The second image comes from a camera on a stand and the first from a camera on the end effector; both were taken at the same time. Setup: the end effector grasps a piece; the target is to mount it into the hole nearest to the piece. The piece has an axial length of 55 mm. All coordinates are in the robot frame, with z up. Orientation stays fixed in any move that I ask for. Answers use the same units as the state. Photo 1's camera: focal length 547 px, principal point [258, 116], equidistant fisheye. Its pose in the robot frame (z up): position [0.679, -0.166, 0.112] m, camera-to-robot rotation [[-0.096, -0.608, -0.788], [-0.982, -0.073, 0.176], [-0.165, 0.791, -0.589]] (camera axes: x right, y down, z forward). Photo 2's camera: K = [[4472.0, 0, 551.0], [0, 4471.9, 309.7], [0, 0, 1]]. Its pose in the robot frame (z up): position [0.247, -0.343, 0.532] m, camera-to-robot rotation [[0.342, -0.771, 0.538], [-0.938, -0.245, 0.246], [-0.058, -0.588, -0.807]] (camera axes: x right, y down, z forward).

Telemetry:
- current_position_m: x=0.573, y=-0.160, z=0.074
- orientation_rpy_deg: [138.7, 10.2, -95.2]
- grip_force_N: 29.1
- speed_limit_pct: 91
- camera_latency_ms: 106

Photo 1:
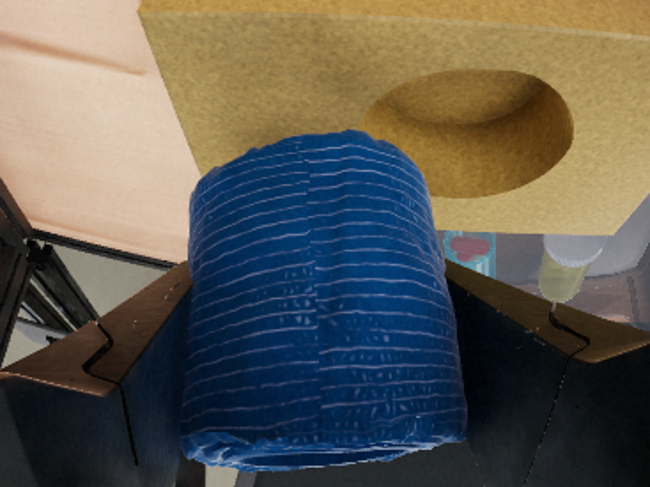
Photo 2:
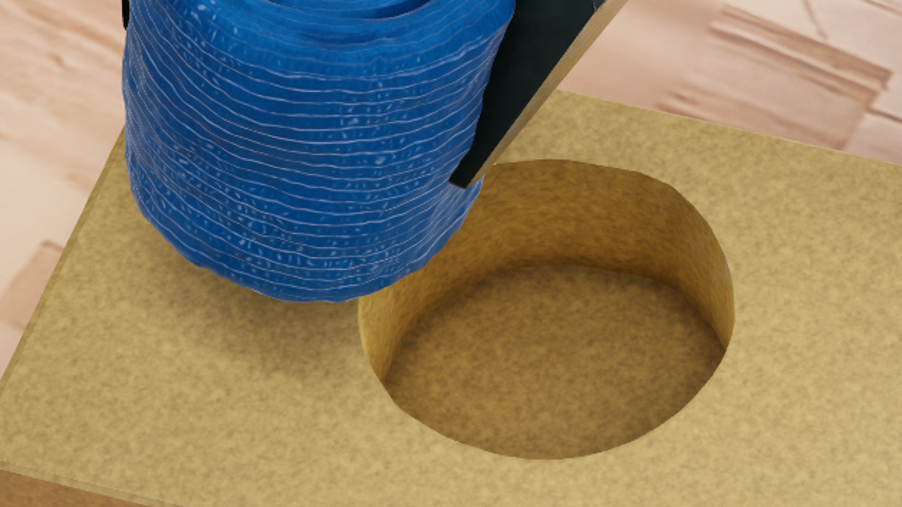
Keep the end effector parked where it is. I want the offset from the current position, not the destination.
x=0.000, y=0.000, z=0.000
